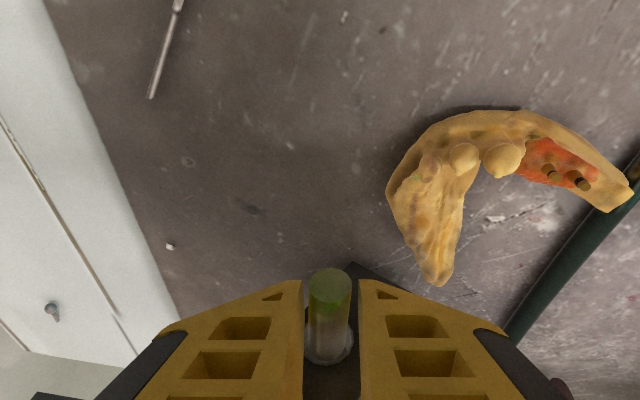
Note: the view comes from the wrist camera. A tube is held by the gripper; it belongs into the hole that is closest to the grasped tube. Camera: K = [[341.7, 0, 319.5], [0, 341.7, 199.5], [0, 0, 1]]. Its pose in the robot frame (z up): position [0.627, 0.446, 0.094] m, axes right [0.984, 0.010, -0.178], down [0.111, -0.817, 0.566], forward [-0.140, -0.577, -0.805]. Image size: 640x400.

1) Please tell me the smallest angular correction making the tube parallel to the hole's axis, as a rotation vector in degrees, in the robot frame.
[0, 0, 0]

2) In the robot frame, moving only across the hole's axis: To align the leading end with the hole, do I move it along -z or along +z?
-z

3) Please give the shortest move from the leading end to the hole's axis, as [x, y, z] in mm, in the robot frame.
[-0.5, 0.0, -3.3]

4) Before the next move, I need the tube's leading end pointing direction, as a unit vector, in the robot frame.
[-0.01, -1.00, 0.00]

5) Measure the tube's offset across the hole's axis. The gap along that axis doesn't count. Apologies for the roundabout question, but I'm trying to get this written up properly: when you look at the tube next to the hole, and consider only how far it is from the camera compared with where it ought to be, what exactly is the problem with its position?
It's too close to the camera

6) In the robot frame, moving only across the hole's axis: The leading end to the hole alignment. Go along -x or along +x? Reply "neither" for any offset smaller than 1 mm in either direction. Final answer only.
neither

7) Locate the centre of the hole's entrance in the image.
(326, 338)

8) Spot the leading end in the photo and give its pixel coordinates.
(326, 342)

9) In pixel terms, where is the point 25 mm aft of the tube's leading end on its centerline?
(329, 288)

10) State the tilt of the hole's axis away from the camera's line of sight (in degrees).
33°

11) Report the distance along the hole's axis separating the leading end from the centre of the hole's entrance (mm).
3 mm

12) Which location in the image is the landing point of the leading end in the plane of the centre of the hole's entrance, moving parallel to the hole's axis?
(326, 347)

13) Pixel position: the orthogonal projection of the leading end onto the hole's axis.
(326, 333)
